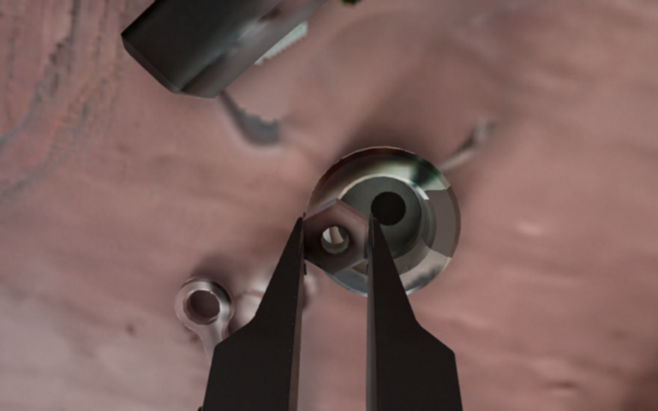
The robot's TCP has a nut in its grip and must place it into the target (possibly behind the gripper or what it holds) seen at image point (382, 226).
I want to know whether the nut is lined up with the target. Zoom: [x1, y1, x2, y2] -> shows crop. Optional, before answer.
[230, 90, 540, 400]
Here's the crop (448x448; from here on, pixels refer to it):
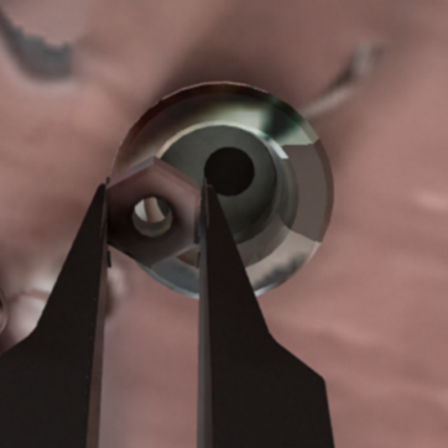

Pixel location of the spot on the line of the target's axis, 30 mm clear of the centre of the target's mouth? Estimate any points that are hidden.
[226, 250]

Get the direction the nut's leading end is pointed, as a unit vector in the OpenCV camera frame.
[0.02, -0.16, 0.99]

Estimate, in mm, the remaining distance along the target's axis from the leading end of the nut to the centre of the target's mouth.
Hard to tell when looking along the axis: about 4 to 15 mm. A look from the side would help.

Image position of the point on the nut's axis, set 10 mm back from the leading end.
[152, 218]

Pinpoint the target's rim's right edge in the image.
[297, 199]

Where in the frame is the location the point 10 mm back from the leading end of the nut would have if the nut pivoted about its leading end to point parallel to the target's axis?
[146, 219]

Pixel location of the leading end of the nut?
[152, 203]

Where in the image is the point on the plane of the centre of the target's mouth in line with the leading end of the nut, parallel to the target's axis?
[155, 196]

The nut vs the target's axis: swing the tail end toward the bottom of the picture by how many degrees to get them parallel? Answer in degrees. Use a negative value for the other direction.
0

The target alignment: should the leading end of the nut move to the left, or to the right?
Right

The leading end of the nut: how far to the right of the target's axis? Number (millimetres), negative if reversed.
-11

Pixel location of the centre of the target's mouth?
[220, 197]

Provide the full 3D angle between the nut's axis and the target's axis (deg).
5
